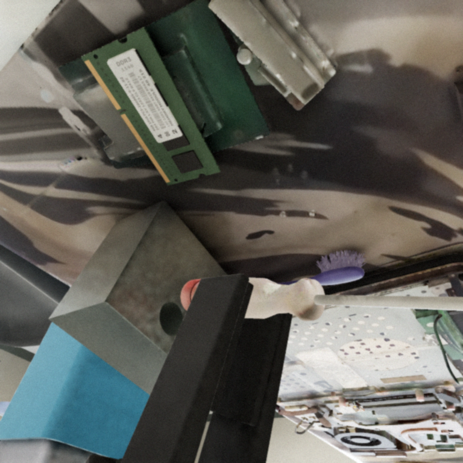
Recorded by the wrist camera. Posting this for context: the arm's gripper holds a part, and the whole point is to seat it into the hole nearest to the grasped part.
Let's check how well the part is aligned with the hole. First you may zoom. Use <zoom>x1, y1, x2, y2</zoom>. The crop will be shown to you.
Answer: <zoom>80, 160, 350, 430</zoom>
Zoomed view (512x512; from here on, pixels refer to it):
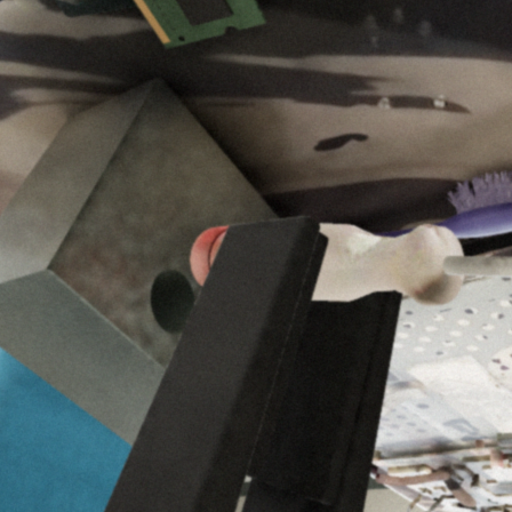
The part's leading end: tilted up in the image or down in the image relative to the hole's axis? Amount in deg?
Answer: up, 9 deg
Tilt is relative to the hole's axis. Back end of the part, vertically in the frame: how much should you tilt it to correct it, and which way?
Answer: 9°, up
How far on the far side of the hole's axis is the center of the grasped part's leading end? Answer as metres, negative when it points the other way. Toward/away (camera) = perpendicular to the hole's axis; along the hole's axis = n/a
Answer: -0.0104
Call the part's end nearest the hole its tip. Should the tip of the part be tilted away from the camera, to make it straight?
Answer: No
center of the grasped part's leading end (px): [213, 258]
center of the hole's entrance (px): [173, 301]
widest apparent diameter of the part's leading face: 63 px
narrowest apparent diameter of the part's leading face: 52 px
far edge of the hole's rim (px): [194, 295]
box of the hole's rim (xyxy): [150, 269, 195, 334]
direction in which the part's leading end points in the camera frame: [-0.63, 0.12, 0.77]
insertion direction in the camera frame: [-0.82, 0.29, 0.49]
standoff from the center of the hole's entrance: 0.0245 m
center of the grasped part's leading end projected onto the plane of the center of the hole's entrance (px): [140, 278]
